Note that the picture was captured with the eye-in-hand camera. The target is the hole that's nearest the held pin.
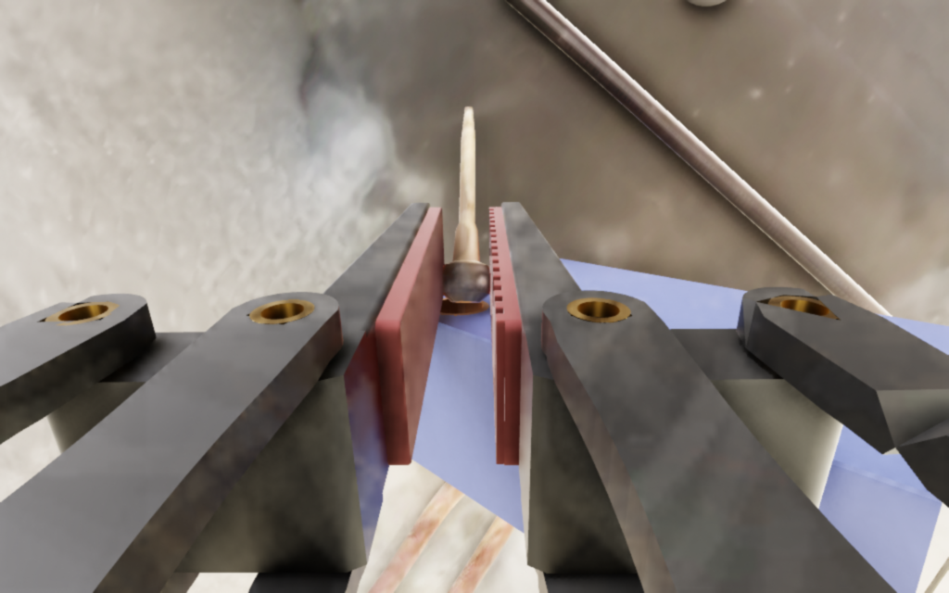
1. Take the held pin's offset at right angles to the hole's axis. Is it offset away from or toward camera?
Toward
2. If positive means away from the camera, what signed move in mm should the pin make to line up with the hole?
+5 mm
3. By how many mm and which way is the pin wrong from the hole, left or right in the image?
2 mm right
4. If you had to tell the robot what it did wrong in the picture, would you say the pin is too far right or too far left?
I'd say it's too far right.
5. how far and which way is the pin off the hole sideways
2 mm right
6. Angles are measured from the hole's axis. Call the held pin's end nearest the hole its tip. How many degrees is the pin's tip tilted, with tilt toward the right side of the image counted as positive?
-2°
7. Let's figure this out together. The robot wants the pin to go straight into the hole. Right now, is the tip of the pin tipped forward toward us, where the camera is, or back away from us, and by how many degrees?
Forward toward us, 20 degrees.
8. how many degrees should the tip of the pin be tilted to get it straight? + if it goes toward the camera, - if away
-20°
